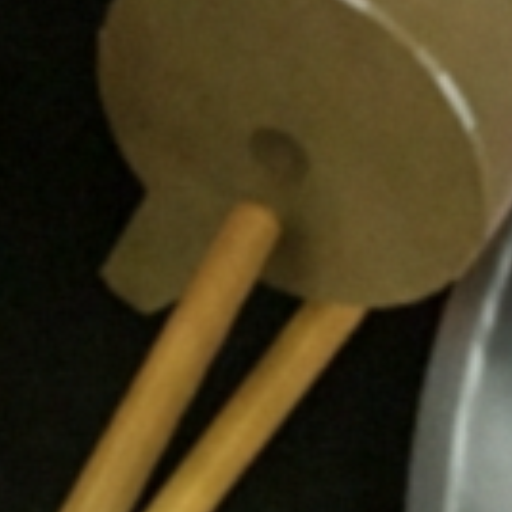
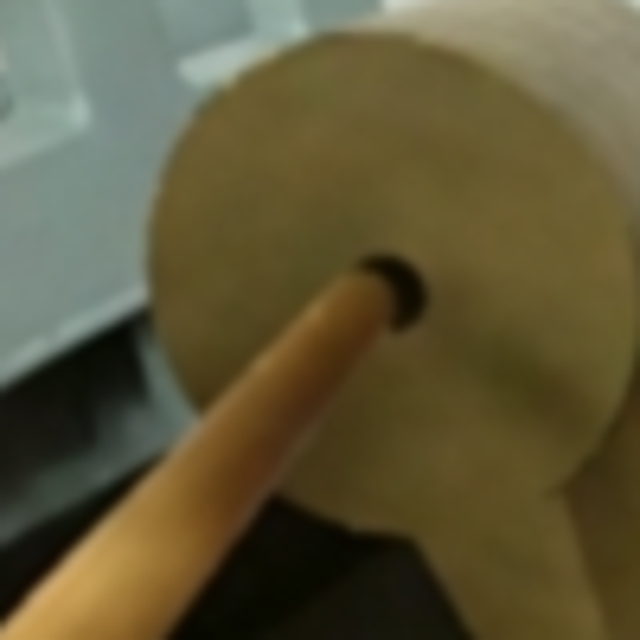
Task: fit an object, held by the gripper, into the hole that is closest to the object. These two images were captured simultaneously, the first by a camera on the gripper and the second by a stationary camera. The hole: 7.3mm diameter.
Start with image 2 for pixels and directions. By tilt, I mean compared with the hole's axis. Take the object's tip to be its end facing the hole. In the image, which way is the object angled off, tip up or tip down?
Tip up

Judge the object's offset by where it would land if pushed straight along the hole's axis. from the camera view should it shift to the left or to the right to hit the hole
to the left

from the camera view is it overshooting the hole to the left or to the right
to the right

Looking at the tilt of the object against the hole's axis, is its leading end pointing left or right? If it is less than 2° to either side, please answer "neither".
Left

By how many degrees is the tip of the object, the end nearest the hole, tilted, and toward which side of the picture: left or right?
8° to the left

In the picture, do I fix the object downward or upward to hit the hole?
Fix it downward in the picture.
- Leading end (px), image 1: (260, 213)
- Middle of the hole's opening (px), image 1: (279, 155)
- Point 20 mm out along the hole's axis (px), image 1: (173, 311)
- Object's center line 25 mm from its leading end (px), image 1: (141, 428)
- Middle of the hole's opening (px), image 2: (387, 293)
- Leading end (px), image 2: (365, 299)
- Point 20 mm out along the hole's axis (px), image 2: (280, 373)
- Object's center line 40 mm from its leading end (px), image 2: (175, 527)
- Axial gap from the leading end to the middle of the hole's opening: 6.7 mm
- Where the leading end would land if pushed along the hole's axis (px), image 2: (397, 275)
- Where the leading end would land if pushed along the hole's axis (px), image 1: (296, 160)

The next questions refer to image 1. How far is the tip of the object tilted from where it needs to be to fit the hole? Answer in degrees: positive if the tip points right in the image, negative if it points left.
-6°
